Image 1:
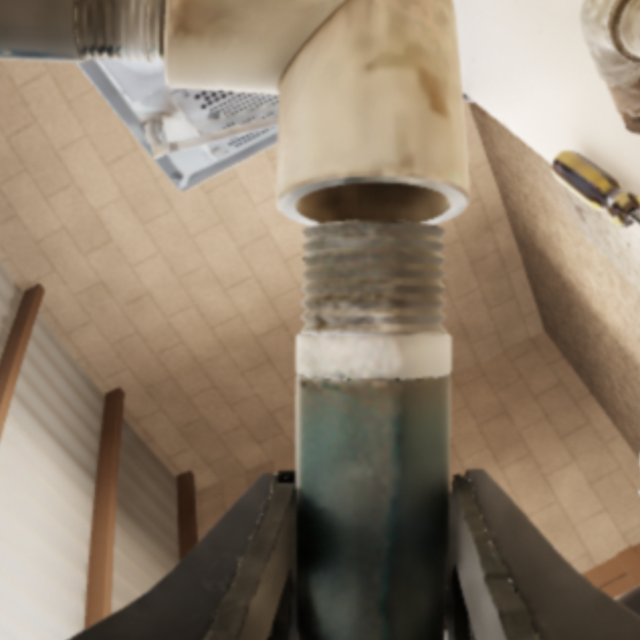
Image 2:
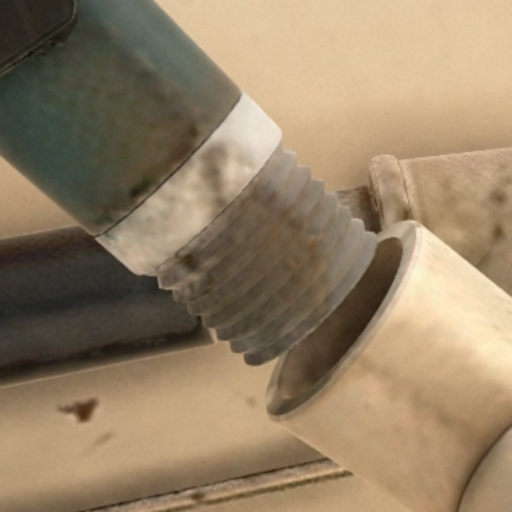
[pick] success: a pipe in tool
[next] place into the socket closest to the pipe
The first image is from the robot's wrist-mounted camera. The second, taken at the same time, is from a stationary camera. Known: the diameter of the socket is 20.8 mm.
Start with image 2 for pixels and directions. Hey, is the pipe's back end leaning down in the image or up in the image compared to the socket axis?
Up
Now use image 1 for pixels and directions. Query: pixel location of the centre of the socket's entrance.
(373, 207)
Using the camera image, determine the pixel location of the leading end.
(373, 230)
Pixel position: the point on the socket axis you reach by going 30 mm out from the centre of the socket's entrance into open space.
(376, 423)
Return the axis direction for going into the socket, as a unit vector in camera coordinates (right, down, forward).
[0.00, -0.96, 0.28]
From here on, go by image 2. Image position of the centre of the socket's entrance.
(339, 316)
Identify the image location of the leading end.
(312, 299)
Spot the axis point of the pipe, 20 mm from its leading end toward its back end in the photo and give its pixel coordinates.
(166, 162)
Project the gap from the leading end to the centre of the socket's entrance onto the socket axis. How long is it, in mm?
3.4 mm
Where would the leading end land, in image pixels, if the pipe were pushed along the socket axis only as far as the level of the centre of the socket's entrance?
(337, 318)
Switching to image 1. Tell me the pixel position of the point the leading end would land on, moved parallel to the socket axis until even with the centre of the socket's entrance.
(373, 207)
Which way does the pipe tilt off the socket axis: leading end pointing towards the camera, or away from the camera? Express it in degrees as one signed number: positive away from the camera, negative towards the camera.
-7
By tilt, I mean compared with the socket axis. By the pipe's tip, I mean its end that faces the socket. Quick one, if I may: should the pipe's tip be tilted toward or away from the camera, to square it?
Away
